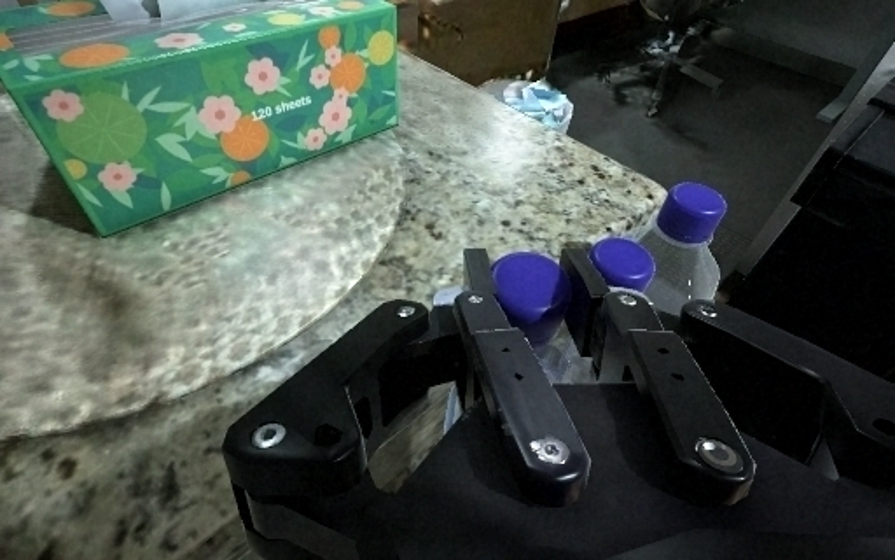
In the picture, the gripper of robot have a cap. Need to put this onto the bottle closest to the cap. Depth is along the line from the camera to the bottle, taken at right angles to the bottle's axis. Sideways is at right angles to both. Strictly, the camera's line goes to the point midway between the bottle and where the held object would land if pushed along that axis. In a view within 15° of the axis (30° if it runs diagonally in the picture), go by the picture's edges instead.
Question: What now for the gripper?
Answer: Tilt the cap's back end 3° further from the camera, pivoting on its leading end. Shift the cap 13 mm to the right and 9 mm nearer to the camera. Then guide it straight on.

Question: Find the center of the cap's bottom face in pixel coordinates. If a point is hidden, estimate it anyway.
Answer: [520, 315]

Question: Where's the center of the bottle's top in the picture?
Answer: [541, 364]

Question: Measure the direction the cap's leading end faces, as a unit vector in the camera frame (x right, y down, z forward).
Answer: [-0.05, 0.64, 0.77]

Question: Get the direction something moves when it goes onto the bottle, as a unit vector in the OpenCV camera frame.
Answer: [-0.05, 0.68, 0.73]

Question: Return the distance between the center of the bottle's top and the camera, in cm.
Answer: 17.6 cm

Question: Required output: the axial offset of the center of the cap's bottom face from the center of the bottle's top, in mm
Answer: 12

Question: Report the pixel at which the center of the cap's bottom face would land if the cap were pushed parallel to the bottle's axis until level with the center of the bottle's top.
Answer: [514, 334]

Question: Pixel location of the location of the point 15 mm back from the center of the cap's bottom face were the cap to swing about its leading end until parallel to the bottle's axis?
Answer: [527, 287]
